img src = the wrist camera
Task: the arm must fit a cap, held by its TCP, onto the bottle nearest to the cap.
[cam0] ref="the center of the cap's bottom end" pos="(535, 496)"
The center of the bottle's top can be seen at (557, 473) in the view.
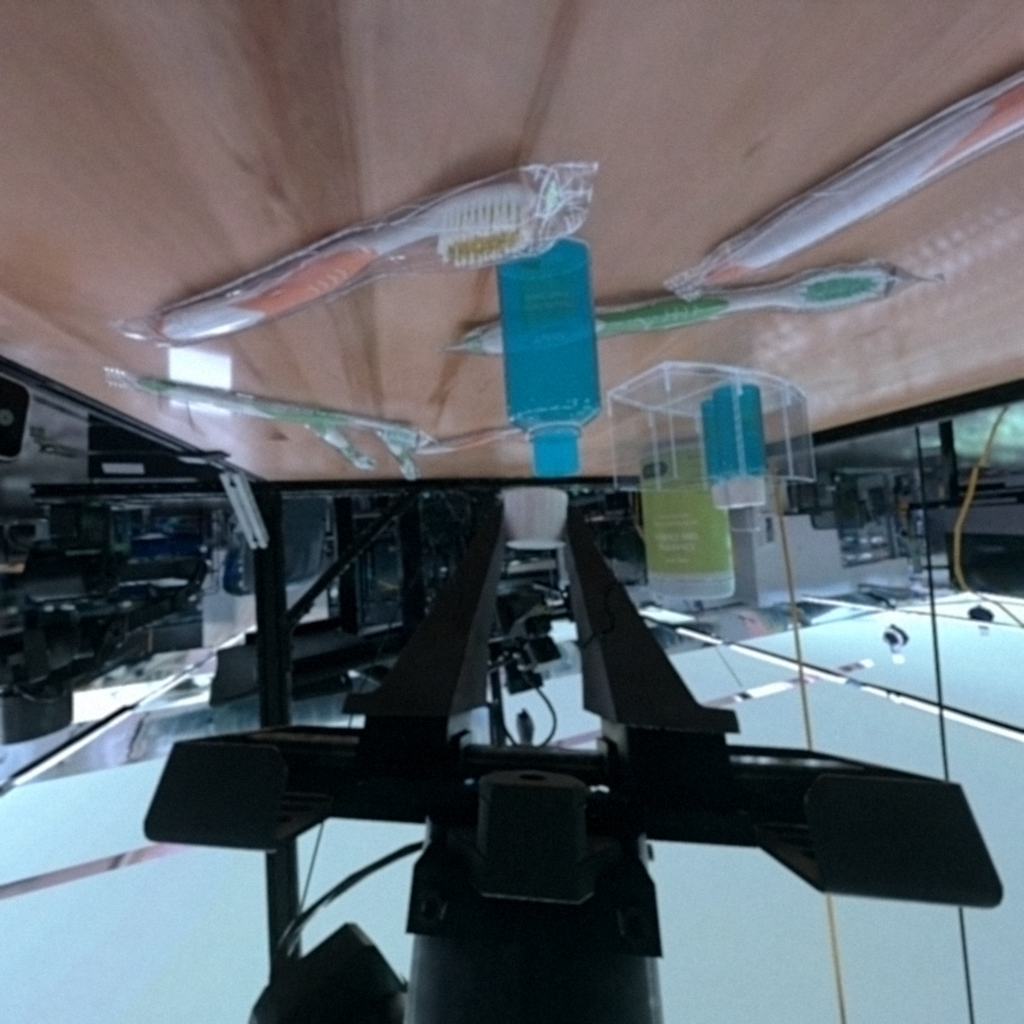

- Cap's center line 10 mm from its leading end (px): (535, 522)
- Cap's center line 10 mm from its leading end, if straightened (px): (537, 523)
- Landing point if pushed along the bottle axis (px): (534, 473)

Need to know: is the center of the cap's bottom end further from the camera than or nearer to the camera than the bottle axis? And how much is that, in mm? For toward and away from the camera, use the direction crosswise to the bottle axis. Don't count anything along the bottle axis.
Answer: Unclear from this view: somewhere between 10.0 mm nearer and 0.0 mm. A closer look or another angle would help.

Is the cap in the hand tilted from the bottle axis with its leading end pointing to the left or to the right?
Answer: Right

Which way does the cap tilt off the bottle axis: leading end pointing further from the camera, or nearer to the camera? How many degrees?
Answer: Further, 10 degrees
